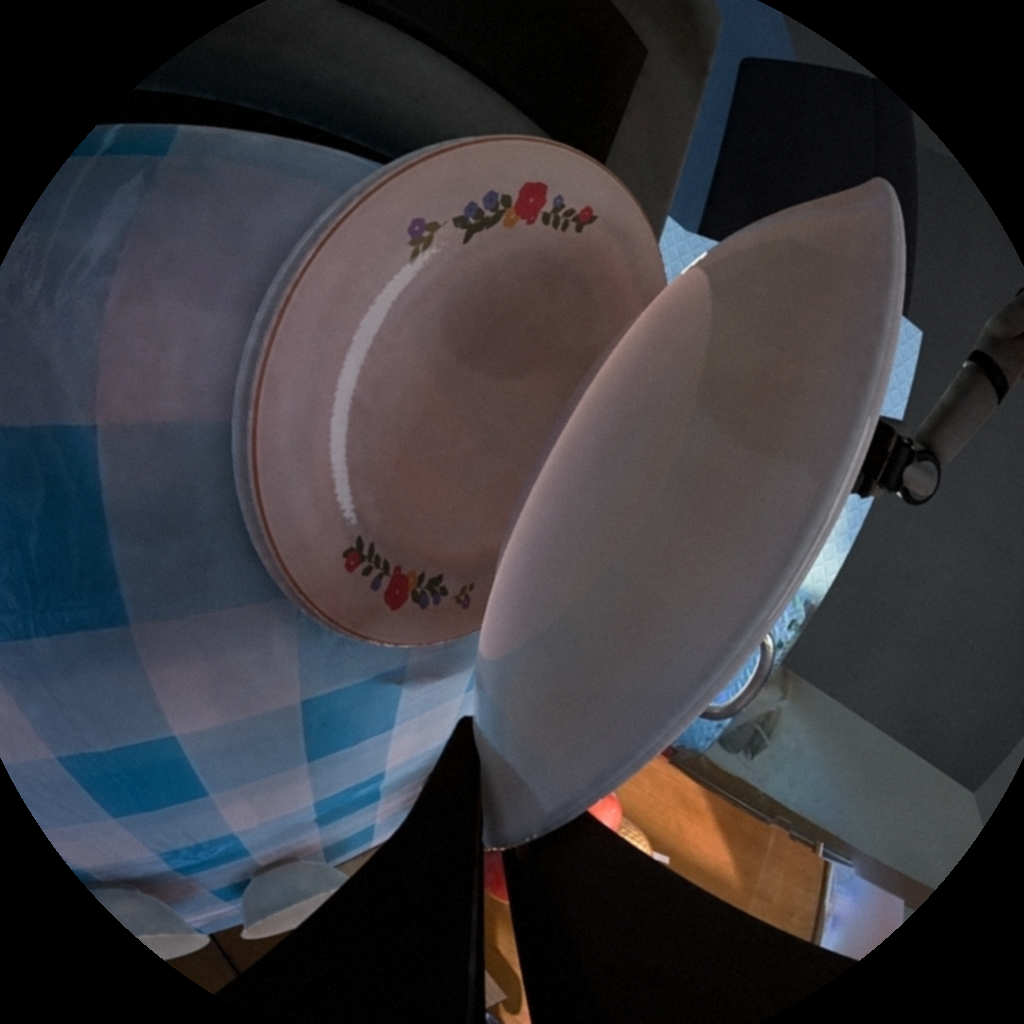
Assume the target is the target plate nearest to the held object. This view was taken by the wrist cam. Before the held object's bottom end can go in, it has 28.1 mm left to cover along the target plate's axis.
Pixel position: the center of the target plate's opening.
(538, 434)
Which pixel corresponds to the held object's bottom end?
(614, 469)
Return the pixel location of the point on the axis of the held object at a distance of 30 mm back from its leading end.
(705, 525)
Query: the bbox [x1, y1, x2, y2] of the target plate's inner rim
[275, 165, 658, 639]
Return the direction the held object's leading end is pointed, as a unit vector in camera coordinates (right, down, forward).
[-0.75, -0.52, 0.40]
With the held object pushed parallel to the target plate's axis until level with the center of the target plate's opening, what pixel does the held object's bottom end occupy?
(541, 433)
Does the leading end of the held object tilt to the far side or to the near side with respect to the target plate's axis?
Near side
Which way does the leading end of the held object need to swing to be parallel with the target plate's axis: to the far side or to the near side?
Far side
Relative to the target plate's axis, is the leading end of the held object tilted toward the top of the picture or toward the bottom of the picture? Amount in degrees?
Up, 4°
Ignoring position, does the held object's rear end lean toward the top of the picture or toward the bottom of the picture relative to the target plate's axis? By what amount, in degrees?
Down, 4°
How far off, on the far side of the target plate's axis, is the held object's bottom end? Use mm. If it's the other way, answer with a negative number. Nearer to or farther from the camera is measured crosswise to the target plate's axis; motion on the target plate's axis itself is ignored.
1.5
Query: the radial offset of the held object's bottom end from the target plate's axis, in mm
1.7 mm
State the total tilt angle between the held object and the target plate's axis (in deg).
10°
